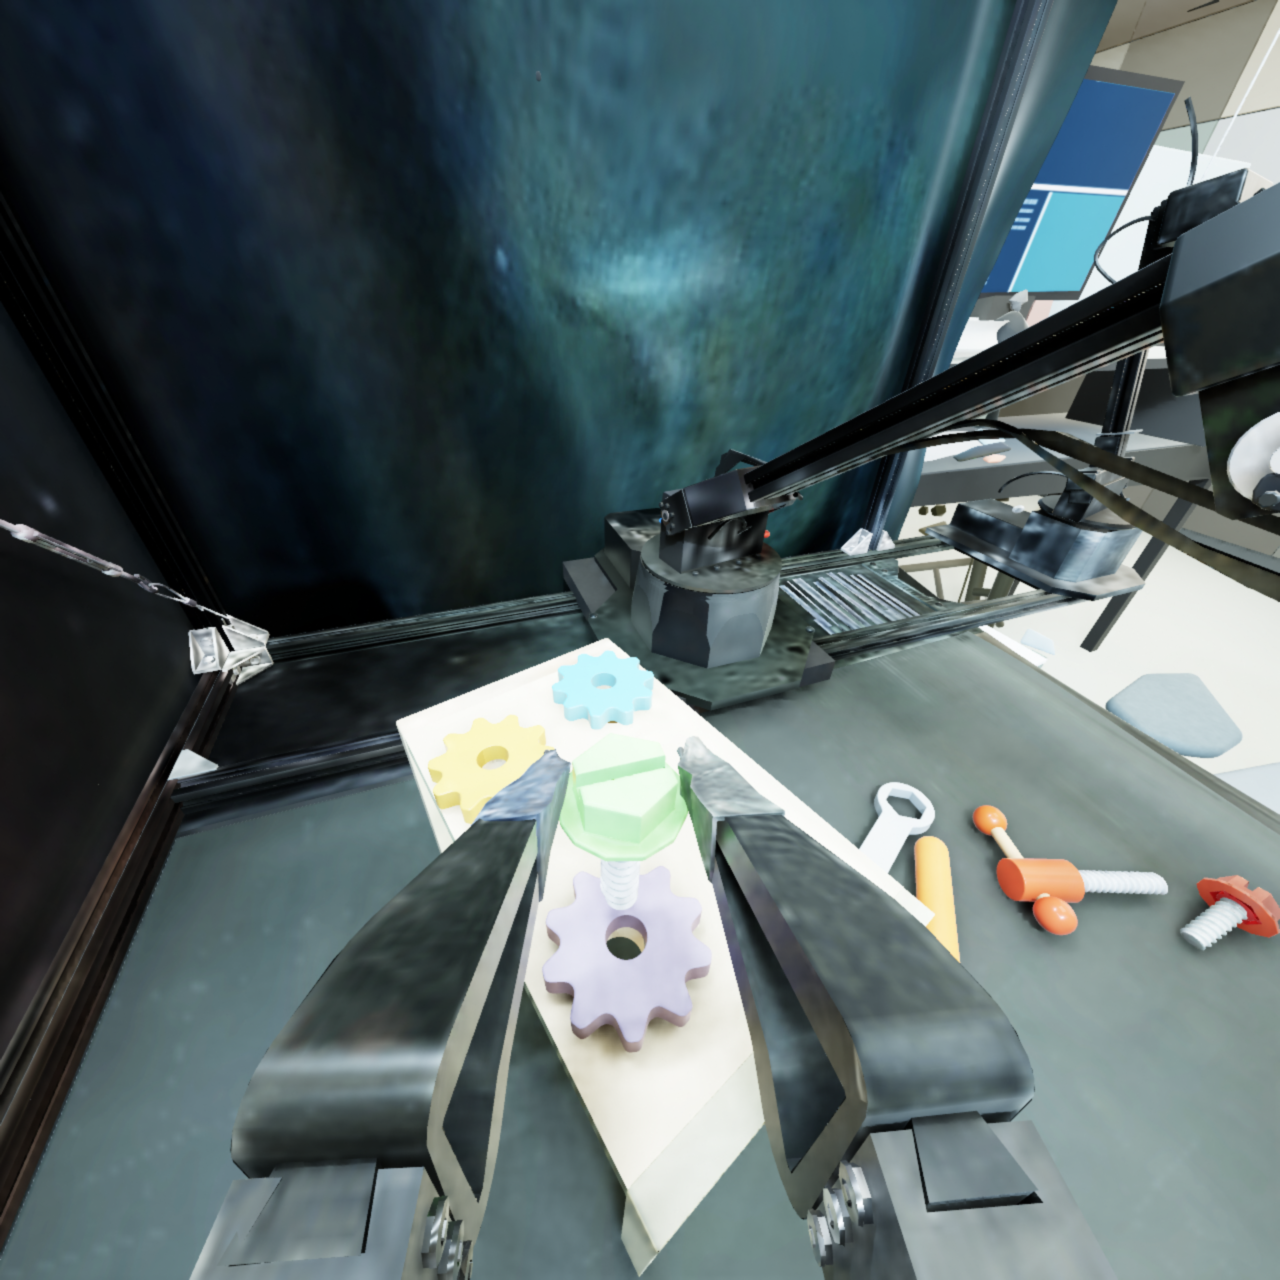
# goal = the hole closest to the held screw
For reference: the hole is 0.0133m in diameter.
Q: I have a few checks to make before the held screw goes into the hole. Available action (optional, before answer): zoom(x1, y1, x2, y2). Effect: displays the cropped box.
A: zoom(520, 800, 710, 990)
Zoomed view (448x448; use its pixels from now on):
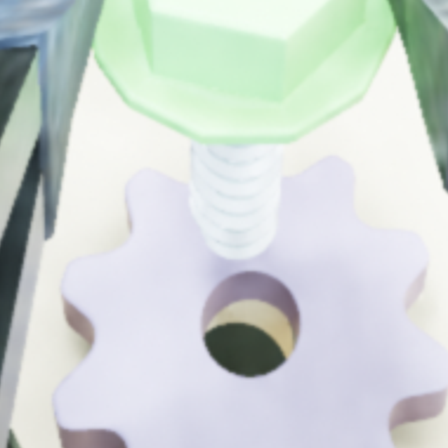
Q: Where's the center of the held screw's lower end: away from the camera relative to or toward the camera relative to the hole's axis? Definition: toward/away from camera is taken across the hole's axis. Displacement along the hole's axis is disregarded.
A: away
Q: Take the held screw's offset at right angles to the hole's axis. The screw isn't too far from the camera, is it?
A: Yes, it is.
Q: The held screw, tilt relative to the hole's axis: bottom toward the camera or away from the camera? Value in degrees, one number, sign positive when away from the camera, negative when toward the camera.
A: 0
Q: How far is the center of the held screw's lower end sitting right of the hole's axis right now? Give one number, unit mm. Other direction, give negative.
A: -2
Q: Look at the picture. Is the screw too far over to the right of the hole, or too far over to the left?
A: left
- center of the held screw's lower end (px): (237, 220)
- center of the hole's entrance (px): (250, 321)
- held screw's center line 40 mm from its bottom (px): (246, 42)
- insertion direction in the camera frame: [-0.02, 0.82, 0.58]
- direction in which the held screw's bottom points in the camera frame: [-0.05, 0.81, 0.58]
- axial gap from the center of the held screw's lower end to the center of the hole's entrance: 9 mm
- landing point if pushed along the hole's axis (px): (237, 253)
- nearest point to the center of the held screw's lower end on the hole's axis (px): (251, 288)
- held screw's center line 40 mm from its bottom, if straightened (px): (238, 41)
